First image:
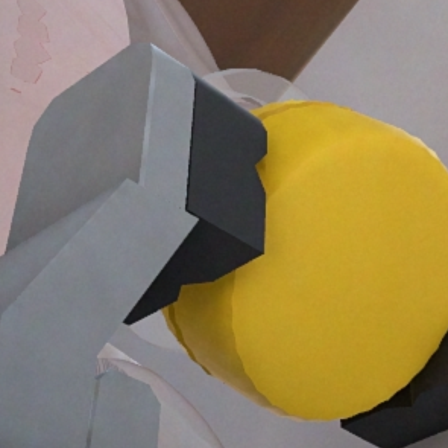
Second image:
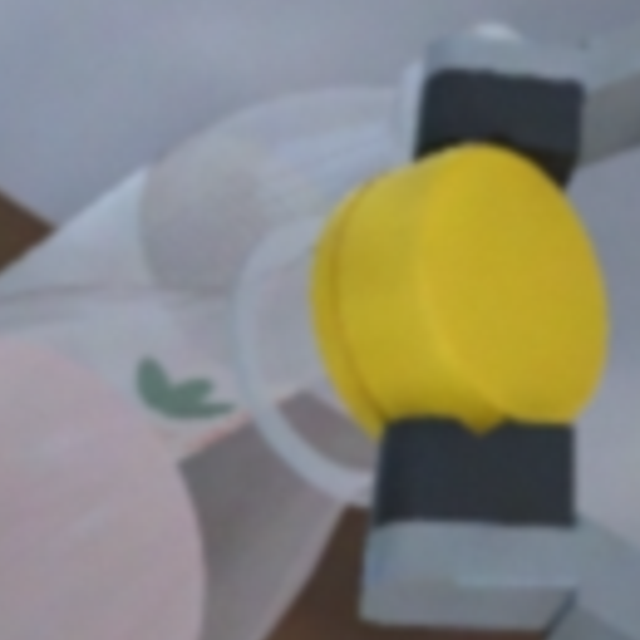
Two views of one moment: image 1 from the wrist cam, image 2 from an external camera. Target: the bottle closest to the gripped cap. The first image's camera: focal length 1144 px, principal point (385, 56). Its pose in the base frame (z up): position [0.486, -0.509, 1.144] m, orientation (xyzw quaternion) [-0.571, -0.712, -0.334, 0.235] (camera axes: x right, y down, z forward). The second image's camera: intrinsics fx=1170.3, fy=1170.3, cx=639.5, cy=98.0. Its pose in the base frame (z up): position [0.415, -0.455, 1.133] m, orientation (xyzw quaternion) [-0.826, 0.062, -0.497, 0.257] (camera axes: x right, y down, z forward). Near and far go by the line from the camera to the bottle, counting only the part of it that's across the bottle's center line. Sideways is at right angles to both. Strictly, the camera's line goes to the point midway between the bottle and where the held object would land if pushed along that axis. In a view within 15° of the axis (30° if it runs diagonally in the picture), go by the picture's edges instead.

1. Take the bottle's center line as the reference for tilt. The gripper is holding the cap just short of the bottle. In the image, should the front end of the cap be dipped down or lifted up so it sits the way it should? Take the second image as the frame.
down
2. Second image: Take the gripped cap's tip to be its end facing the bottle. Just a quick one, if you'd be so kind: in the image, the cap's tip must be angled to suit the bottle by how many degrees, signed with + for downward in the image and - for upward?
+8°
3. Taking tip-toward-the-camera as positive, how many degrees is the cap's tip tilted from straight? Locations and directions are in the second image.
-5 degrees
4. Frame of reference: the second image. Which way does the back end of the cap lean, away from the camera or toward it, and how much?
Toward the camera, 5 degrees.
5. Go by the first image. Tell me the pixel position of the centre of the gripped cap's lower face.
(282, 239)
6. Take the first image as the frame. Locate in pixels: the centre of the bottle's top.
(232, 215)
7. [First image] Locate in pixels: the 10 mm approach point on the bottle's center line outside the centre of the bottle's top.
(290, 243)
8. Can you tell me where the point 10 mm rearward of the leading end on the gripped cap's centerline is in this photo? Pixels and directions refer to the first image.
(335, 266)
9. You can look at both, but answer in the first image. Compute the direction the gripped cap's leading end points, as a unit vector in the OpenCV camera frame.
[-0.61, -0.15, 0.78]
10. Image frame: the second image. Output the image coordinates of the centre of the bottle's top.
(364, 350)
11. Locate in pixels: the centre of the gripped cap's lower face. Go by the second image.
(422, 317)
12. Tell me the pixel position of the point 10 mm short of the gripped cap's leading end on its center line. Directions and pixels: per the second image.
(493, 291)
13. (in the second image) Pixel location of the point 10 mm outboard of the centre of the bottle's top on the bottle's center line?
(430, 311)
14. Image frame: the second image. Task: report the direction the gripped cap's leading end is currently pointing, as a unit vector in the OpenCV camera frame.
[-0.82, 0.35, 0.46]
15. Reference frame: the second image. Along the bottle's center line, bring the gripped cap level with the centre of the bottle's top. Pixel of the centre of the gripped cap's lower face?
(364, 350)
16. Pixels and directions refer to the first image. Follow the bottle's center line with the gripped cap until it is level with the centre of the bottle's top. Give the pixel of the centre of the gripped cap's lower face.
(232, 215)
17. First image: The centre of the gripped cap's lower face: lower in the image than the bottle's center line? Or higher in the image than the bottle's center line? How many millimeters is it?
0.0 mm
